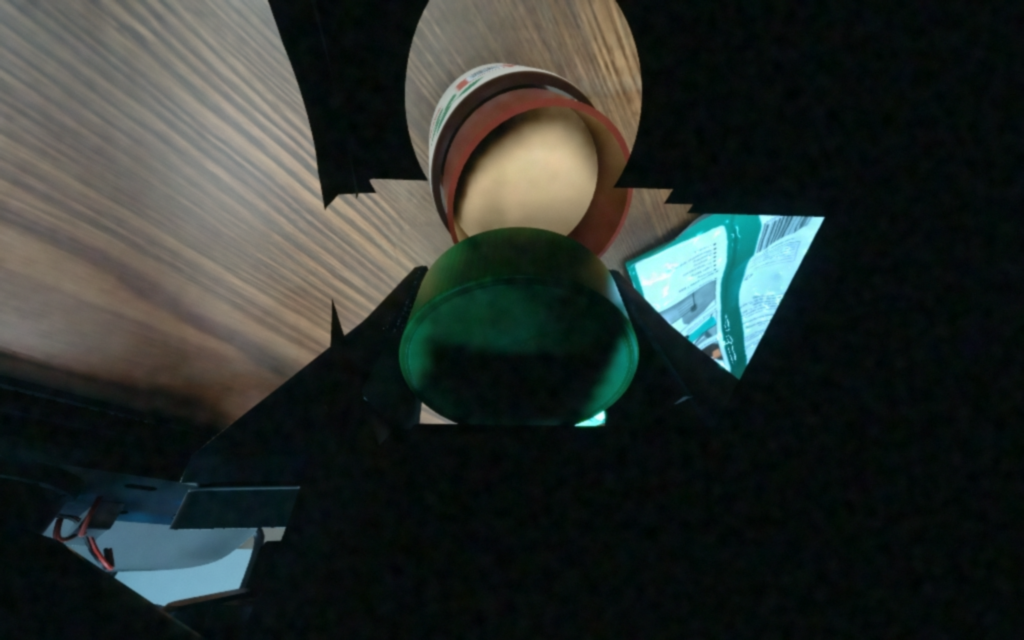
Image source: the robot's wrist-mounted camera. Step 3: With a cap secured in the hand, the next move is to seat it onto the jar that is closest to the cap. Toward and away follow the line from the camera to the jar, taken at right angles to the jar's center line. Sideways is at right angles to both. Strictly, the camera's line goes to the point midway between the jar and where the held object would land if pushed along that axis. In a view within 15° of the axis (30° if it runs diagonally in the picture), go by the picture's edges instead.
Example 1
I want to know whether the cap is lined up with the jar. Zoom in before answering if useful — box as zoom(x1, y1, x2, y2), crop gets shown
zoom(330, 0, 830, 500)
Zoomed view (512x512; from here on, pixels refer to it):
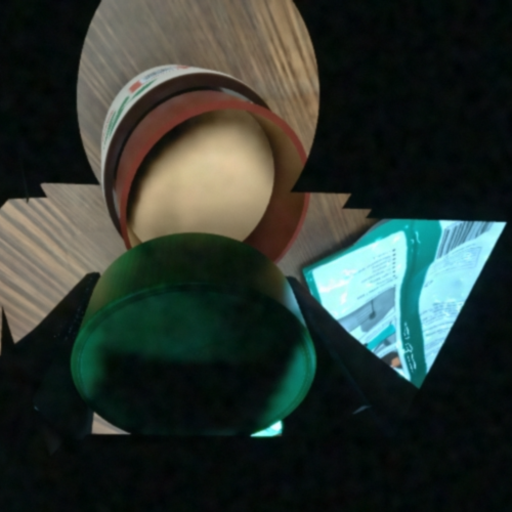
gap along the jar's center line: 13 mm
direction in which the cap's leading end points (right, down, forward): [0.01, -0.65, 0.76]
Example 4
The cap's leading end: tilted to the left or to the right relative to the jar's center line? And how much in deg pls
11° right
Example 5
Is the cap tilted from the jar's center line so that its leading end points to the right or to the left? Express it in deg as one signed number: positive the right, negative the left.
11
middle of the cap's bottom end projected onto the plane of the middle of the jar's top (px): (184, 305)
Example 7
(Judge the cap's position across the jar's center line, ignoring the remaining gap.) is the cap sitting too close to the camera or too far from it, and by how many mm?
too far from the camera, 25 mm
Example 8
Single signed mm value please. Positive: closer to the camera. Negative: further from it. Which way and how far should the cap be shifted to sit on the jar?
25
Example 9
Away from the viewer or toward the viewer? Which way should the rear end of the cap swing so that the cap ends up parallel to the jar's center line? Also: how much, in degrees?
7° away
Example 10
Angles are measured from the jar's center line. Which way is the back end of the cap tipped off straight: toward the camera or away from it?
The back end is tipped toward the camera.
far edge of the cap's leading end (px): (224, 387)
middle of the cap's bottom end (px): (192, 328)
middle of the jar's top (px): (218, 218)
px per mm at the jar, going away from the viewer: 3.0
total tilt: 13°
